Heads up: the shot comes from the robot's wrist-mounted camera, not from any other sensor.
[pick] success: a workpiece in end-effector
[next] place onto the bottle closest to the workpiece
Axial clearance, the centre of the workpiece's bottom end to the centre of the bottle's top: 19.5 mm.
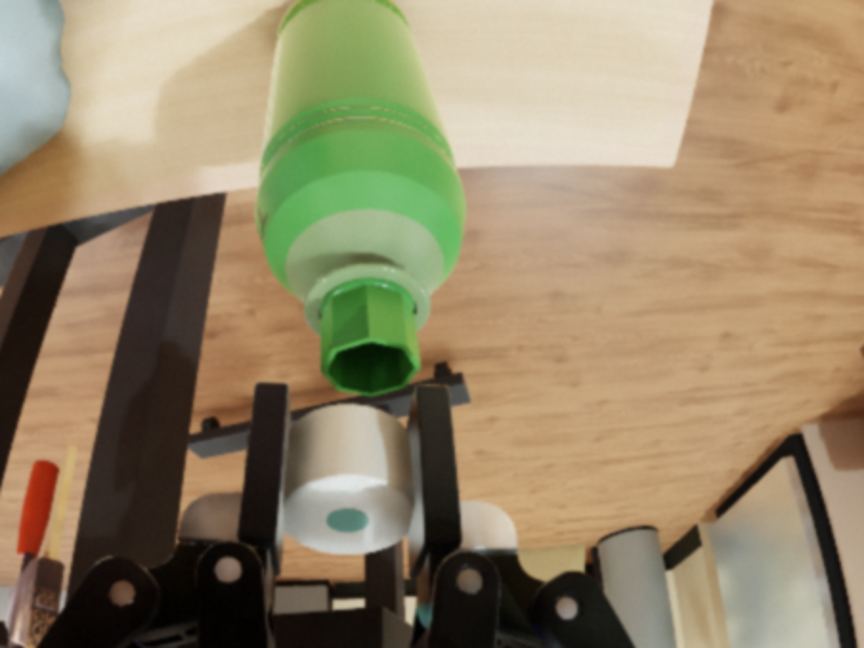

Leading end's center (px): (348, 447)
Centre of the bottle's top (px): (370, 369)
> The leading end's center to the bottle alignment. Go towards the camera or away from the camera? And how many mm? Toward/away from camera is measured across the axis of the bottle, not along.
3.9 mm towards
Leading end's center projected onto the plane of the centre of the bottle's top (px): (346, 379)
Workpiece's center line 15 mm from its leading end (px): (347, 499)
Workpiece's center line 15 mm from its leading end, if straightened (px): (348, 506)
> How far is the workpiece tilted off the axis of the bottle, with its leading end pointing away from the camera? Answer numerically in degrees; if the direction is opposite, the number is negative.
13
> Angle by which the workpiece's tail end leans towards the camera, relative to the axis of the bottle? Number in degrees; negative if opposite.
13
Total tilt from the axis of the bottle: 13°
